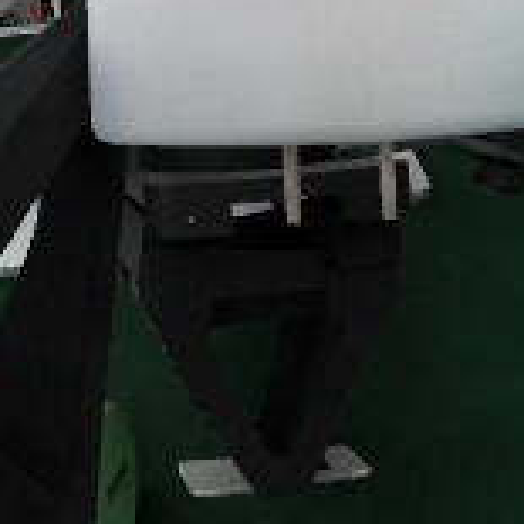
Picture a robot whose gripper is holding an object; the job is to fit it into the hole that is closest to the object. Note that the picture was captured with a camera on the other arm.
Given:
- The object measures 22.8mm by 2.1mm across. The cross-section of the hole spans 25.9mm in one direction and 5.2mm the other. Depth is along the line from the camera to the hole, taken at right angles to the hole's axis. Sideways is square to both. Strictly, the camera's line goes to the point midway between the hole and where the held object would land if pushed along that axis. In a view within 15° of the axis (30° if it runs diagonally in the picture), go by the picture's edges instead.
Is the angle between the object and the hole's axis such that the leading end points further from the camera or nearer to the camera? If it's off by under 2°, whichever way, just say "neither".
nearer
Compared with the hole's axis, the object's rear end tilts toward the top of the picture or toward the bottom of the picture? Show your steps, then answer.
Leading end at (184, 479)
50 mm back along its center line: (355, 459)
If it were straight, that would be at (366, 475)
The difference has a component of 18.1 px toward the top of the picture
At about 3.09 px/mm, that's 18.1 / 3.09 = 5.9 mm
Its rear end leans asin(5.9 / 50) = 7° that way, so its leading end points toward the bottom of the picture
Final answer: up
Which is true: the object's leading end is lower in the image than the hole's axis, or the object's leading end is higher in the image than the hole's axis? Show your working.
Leading end at (184, 479), hole at (117, 481)
Gap along the axis ≈ 17.9 mm
Pushed straight in, it lands at (121, 475)
Its miss has a component of 5.6 px toward the top of the picture
Scale that way ≈ 3.14 px/mm
Offset = 5.6 / 3.14 = 1.8 mm
Final answer: higher
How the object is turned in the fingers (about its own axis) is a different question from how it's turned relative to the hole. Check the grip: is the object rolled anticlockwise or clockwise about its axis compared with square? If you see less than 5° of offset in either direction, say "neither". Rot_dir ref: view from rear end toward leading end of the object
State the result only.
neither
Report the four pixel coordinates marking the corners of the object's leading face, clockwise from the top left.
(177, 462), (192, 491), (192, 497), (177, 468)
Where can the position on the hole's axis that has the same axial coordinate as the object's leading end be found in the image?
(182, 484)
